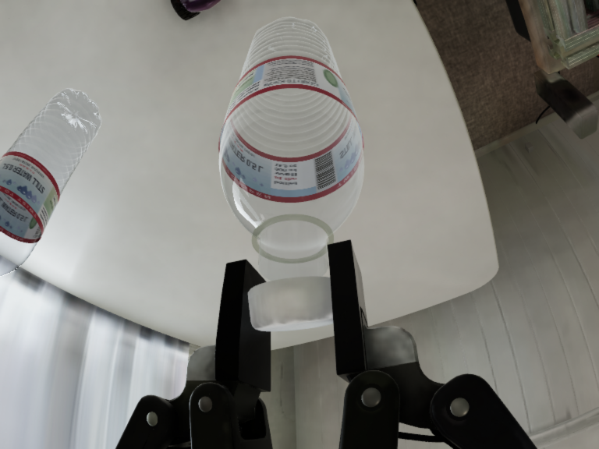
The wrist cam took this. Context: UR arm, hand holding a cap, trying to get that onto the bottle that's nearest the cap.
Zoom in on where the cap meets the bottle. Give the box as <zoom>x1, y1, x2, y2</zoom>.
<zoom>230, 220, 360, 350</zoom>
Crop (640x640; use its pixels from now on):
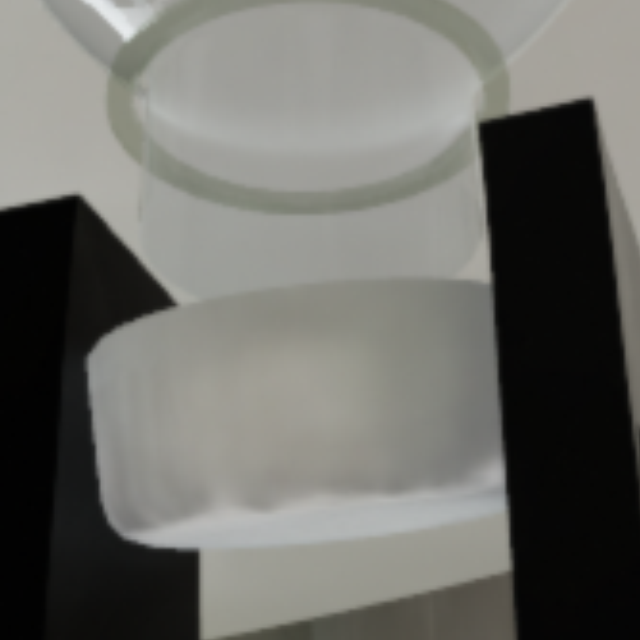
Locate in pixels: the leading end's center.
[315, 338]
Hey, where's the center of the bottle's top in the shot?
[311, 238]
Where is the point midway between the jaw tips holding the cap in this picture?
[316, 227]
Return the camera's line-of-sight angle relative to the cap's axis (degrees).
78
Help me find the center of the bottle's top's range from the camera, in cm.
9.9 cm
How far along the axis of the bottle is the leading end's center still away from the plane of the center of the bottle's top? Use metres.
0.007 m
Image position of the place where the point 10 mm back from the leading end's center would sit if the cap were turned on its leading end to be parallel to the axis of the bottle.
[319, 487]
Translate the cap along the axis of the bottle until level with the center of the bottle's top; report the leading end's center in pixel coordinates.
[312, 238]
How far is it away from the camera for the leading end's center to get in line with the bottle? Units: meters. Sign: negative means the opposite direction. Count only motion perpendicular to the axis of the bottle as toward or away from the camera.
0.000
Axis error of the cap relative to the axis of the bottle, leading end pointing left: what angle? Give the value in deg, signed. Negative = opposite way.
+5
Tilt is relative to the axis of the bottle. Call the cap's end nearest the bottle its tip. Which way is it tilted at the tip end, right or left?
left
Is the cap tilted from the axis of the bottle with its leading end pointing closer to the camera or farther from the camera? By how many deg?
14 degrees closer
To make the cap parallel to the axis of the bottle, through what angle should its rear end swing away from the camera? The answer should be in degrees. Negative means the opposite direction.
-14
